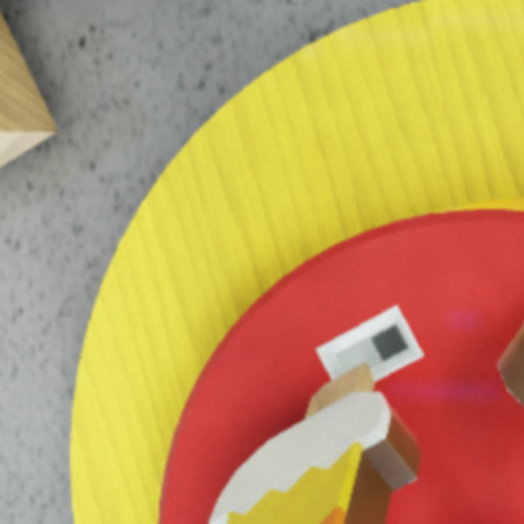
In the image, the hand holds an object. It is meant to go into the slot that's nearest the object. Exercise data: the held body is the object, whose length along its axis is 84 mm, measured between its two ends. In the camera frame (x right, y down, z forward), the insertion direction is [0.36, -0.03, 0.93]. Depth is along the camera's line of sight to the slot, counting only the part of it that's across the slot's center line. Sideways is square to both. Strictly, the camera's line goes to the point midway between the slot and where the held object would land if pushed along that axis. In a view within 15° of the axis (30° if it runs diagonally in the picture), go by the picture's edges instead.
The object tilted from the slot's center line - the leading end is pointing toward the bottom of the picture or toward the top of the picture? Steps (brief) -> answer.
Leading end at (347, 376)
30 mm back along its center line: (310, 501)
If it were straight, that would be at (267, 418)
The difference has a component of 94.2 px toward the bottom of the picture
At about 8.55 px/mm, that's 94.2 / 8.55 = 11.0 mm
Its rear end leans asin(11.0 / 30) = 22° that way, so its leading end points toward the top of the picture
=> up
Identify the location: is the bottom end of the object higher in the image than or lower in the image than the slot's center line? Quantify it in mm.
1.6 mm lower
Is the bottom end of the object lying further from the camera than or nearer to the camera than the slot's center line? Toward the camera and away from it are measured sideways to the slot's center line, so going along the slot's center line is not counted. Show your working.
Leading end at (347, 376), slot at (369, 352)
Gap along the axis ≈ 6.6 mm
Pushed straight in, it lands at (361, 369)
Its miss has a component of 14.4 px further from the camera
Scale that way ≈ 6.6 px/mm
Offset = 14.4 / 6.6 = 2.2 mm
=> further
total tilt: 22°
